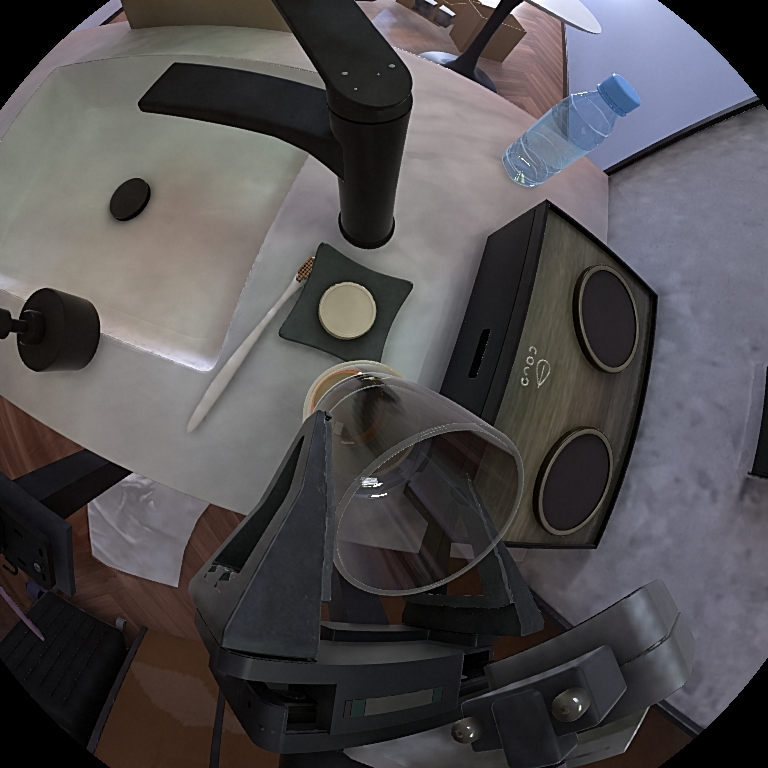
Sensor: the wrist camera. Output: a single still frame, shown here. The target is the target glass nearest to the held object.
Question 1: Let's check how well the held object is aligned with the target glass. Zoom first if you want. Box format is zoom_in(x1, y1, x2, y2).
zoom_in(170, 330, 440, 600)
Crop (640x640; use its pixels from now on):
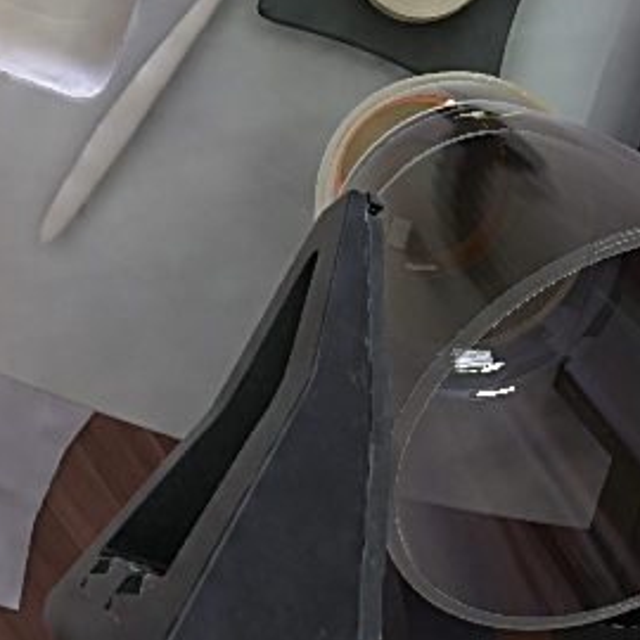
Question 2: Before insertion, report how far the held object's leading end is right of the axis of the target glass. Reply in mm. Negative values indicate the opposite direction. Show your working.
Leading end at [467, 236], target glass at [458, 216]
Gap along the axis ≈ 23.2 mm
Pushed straight in, it lands at [450, 219]
Its miss has a component of 8.8 px left
Scale that way ≈ 3.97 px/mm
Offset = 8.8 / 3.97 = 2.2 mm
Final answer: -2.2
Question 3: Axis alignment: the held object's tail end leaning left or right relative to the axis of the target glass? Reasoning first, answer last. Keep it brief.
Leading end at [467, 236]
50 mm back along its center line: [556, 355]
If it were straight, that would be at [527, 295]
The difference has a component of 33.2 px right
At about 6.02 px/mm, that's 33.2 / 6.02 = 5.5 mm
Its tail end leans asin(5.5 / 50) = 6° that way, so its leading end points left
Final answer: Right
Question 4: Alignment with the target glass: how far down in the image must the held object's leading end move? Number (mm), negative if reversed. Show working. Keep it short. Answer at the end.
Leading end at [467, 236], target glass at [458, 216]
Gap along the axis ≈ 23.2 mm
Pushed straight in, it lands at [450, 219]
Its miss has a component of 2.3 px down in the image
Scale that way ≈ 3.96 px/mm
Offset = 2.3 / 3.96 = 0.6 mm
Final answer: -0.6
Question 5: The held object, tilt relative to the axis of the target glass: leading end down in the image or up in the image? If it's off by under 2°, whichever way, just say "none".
Up
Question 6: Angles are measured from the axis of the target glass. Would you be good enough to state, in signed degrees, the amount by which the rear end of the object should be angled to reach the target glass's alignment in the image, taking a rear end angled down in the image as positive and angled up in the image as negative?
-13°
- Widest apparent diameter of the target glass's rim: 269 px
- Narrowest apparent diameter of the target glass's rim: 260 px
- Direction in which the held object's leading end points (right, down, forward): [-0.34, -0.27, 0.90]
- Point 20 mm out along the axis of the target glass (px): [474, 231]
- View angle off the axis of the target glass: 14°
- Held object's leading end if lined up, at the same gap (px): [477, 233]
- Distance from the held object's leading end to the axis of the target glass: 2.3 mm
